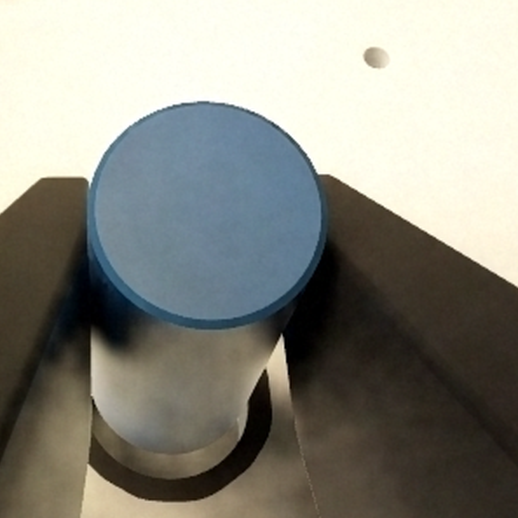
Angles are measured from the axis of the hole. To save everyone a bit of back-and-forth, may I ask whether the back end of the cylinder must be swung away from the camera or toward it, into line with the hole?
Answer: Away

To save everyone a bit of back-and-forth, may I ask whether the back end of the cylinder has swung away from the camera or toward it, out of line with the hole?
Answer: Toward
